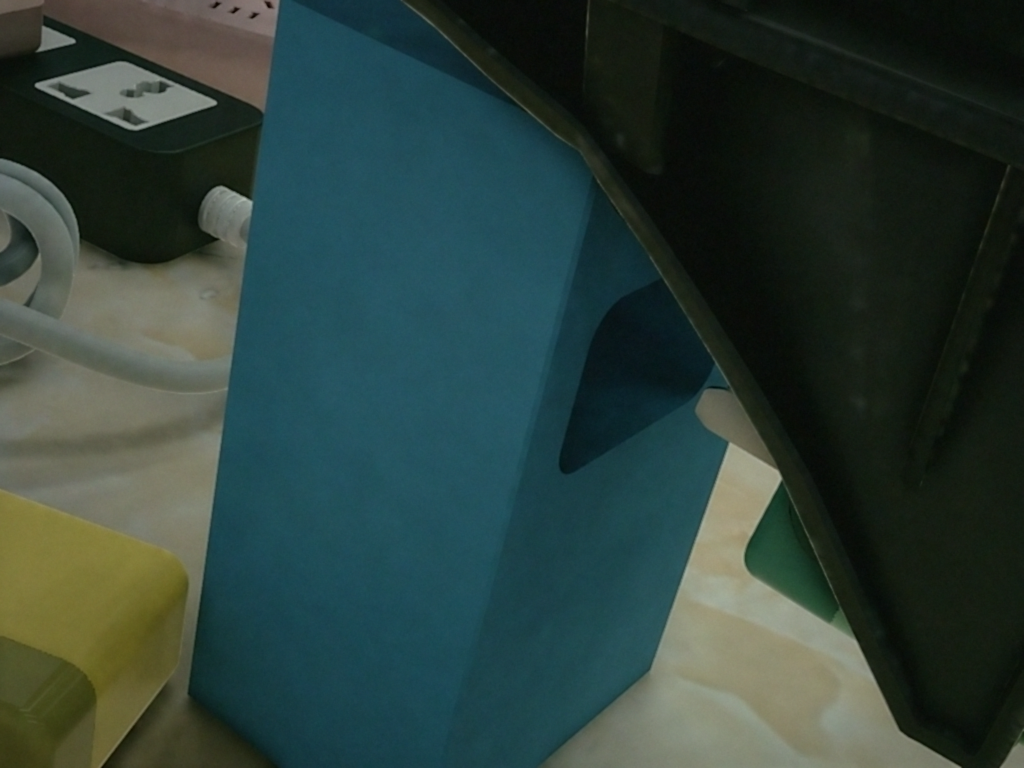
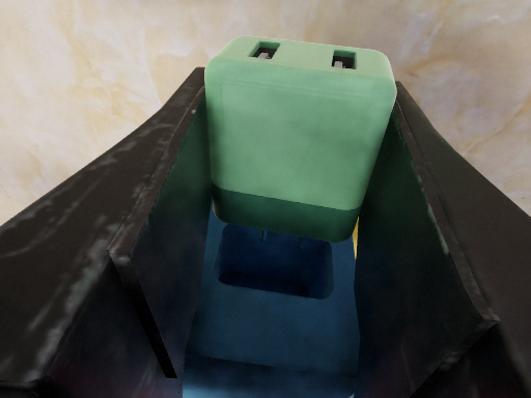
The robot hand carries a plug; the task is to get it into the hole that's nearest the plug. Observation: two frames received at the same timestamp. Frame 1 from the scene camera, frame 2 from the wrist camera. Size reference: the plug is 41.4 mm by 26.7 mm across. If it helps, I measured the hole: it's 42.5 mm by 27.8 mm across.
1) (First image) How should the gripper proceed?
Tilt the plug's rear end 8° to the near side, pivoting on its leading end. Twist it 7° counterclockwise, as seen from its rear end. Then guide it straight in.

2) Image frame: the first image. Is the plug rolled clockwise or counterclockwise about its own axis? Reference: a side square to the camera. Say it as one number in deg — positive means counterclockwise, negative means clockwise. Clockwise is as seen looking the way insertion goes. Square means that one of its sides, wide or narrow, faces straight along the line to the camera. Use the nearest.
23
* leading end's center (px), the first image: [717, 386]
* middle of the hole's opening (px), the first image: [659, 353]
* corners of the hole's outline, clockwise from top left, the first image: [600, 307], [758, 231], [706, 390], [550, 486]
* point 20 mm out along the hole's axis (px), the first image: [781, 419]
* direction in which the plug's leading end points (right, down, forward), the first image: [-0.81, -0.50, 0.30]
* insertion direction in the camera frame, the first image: [-0.78, -0.45, 0.43]
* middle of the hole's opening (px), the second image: [276, 257]
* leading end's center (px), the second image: [281, 241]
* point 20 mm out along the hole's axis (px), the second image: [286, 223]
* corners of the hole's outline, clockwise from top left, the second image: [225, 219], [330, 237], [334, 301], [210, 282]
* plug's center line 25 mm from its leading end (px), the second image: [288, 184]
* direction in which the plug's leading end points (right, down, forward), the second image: [-0.05, 0.77, 0.64]
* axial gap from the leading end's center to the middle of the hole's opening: 9.8 mm
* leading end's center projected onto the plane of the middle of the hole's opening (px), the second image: [276, 257]
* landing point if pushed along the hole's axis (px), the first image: [658, 354]
